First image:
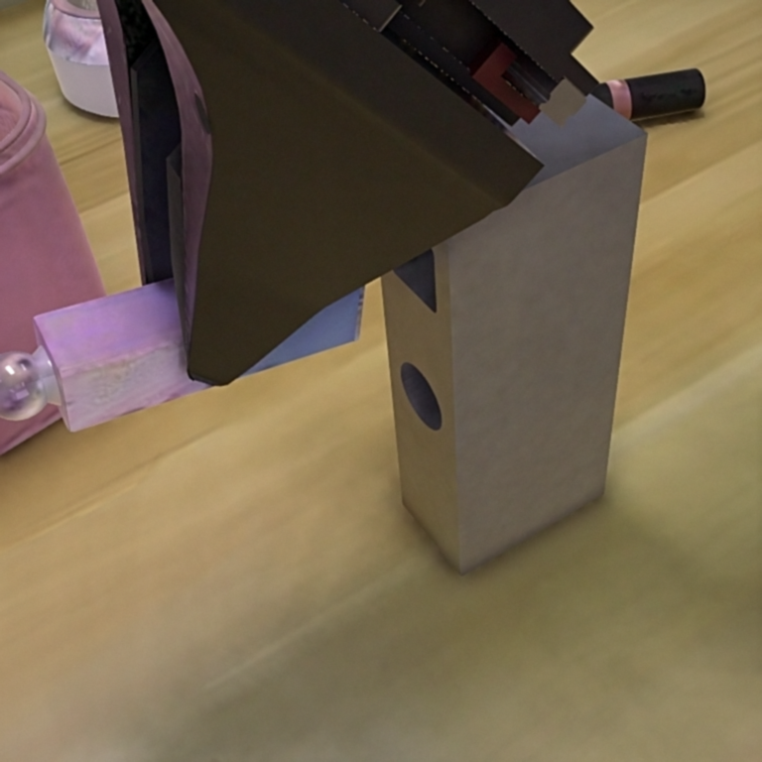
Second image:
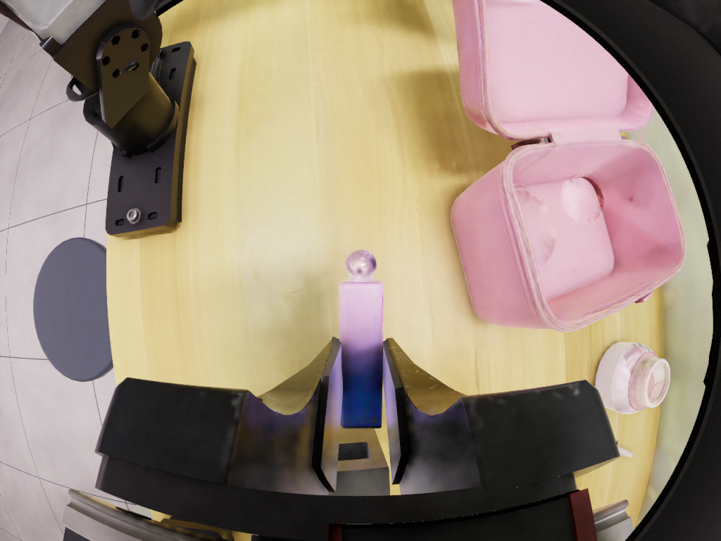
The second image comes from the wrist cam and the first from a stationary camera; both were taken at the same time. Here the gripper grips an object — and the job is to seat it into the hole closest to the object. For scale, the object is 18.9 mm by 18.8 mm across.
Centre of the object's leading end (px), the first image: (344, 287)
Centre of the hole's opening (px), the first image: (411, 260)
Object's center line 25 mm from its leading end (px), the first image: (244, 317)
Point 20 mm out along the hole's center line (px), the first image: (335, 295)
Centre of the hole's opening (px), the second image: (349, 451)
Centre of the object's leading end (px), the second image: (361, 419)
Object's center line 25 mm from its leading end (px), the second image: (361, 373)
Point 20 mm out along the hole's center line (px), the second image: (346, 413)
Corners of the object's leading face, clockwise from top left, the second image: (343, 411), (379, 411), (381, 428), (341, 429)
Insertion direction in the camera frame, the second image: [0.06, 0.99, -0.10]
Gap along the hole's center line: 14.0 mm
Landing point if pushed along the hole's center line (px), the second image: (363, 444)
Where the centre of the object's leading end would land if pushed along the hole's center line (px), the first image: (395, 263)
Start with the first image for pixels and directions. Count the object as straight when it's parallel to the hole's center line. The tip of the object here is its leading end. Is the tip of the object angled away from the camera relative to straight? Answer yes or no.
yes
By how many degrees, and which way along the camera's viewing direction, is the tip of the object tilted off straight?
4° away from the camera
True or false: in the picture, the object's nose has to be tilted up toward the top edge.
True
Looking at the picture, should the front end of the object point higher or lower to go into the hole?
higher
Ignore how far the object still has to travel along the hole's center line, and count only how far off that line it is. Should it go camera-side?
Yes.
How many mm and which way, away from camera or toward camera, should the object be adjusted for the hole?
9.6 mm toward the camera.
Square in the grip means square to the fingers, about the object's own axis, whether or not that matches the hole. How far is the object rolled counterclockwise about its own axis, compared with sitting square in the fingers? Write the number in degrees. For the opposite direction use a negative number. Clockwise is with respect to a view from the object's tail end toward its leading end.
0
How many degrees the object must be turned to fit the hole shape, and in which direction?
5° counterclockwise
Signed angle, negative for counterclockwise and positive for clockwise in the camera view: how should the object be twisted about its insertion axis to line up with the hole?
-5°
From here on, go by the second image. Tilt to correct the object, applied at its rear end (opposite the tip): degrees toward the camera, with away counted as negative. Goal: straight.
-8°
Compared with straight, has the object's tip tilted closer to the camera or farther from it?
Farther from the camera.
